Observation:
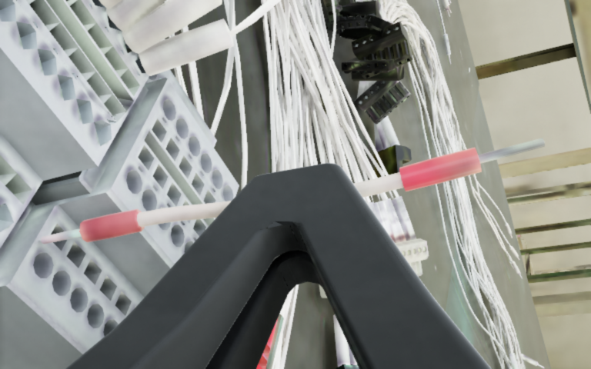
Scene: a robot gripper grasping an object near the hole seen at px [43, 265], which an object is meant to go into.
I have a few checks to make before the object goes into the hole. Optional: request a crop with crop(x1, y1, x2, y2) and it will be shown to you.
crop(0, 130, 210, 340)
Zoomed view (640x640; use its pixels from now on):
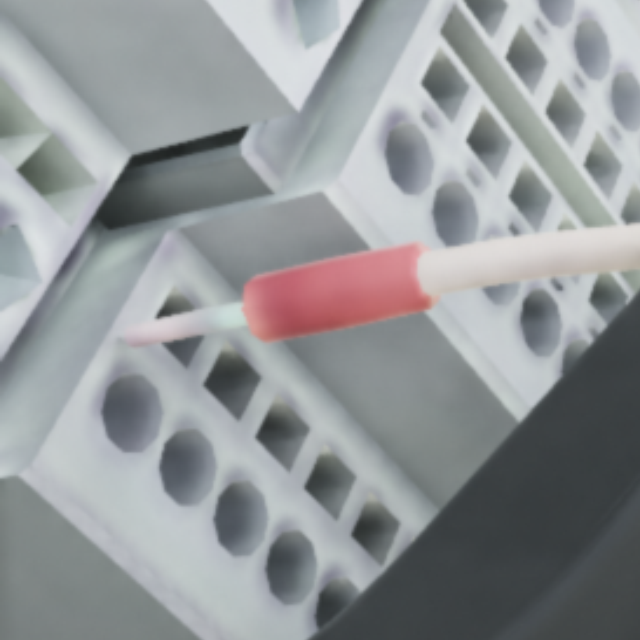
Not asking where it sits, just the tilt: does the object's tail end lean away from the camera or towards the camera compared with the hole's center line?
Away
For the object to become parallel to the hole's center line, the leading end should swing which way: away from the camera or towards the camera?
Away
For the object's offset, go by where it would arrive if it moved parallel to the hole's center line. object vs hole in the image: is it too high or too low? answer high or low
high
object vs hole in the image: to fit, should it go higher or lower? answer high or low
low
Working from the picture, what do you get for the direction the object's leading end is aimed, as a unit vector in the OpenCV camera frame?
[-0.96, 0.19, 0.21]
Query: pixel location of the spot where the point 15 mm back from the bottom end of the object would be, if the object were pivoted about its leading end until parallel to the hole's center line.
(340, 295)
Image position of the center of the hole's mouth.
(131, 412)
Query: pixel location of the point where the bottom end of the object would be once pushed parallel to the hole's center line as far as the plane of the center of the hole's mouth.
(116, 339)
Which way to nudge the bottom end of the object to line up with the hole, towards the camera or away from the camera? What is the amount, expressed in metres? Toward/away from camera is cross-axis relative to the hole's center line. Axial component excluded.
0.000 m
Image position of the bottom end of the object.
(129, 336)
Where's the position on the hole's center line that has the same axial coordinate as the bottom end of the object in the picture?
(144, 409)
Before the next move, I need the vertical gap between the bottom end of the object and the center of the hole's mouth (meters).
0.001
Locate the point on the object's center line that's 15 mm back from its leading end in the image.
(371, 288)
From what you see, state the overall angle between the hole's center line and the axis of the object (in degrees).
11
